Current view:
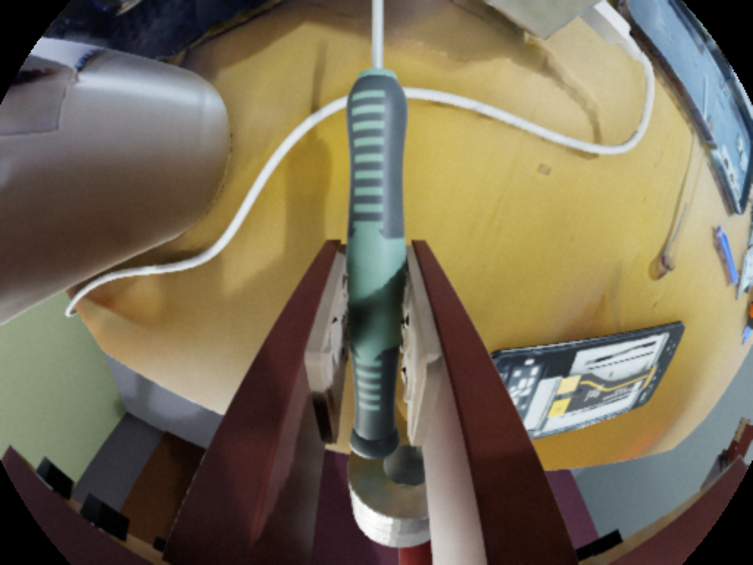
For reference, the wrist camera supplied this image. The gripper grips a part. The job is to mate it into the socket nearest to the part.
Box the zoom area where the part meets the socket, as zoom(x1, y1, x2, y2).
zoom(210, 290, 480, 560)
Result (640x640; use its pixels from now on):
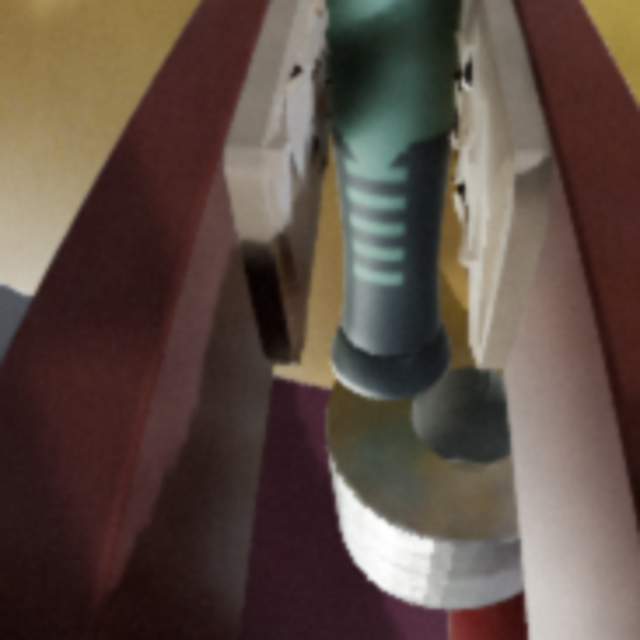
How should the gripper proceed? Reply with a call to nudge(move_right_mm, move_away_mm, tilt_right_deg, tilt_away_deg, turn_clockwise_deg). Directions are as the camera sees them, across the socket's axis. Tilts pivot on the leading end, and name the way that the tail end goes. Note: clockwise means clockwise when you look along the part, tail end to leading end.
nudge(11.1, -0.6, 1, -9, 0)
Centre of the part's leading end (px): (390, 368)
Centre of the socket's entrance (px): (473, 413)
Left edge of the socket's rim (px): (411, 410)
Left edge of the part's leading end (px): (337, 363)
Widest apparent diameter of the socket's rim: 122 px
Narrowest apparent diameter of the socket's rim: 98 px
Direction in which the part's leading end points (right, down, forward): [-0.01, 0.97, 0.24]
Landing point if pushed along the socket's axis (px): (390, 404)
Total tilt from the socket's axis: 9°
